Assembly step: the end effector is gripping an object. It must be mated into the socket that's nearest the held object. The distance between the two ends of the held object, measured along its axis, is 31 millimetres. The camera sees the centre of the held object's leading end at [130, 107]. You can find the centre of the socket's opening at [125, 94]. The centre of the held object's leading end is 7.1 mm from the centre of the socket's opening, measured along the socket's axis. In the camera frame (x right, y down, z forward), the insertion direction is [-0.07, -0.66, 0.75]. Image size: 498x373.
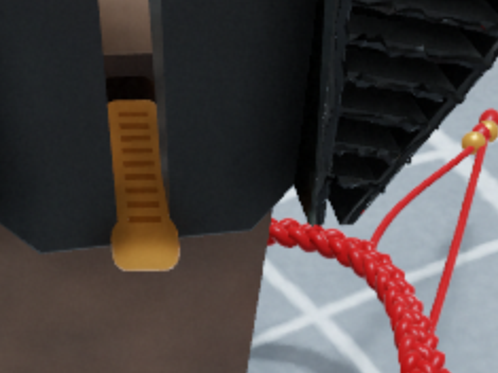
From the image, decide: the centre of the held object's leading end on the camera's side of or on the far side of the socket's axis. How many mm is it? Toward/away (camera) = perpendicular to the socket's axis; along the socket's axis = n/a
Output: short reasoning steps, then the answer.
Leading end at [130, 107], socket at [125, 94]
Gap along the axis ≈ 7.1 mm
Pushed straight in, it lands at [123, 79]
Its miss has a component of 15.0 px towards the camera
Scale that way ≈ 6.44 px/mm
Offset = 15.0 / 6.44 = 2.3 mm
Final answer: Camera's side, 2.3 mm

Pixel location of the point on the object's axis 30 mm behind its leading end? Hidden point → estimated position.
[146, 260]

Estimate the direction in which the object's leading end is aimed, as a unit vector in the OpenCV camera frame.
[-0.01, -0.66, 0.75]

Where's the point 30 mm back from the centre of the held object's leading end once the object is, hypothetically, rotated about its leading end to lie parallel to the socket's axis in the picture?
[164, 258]
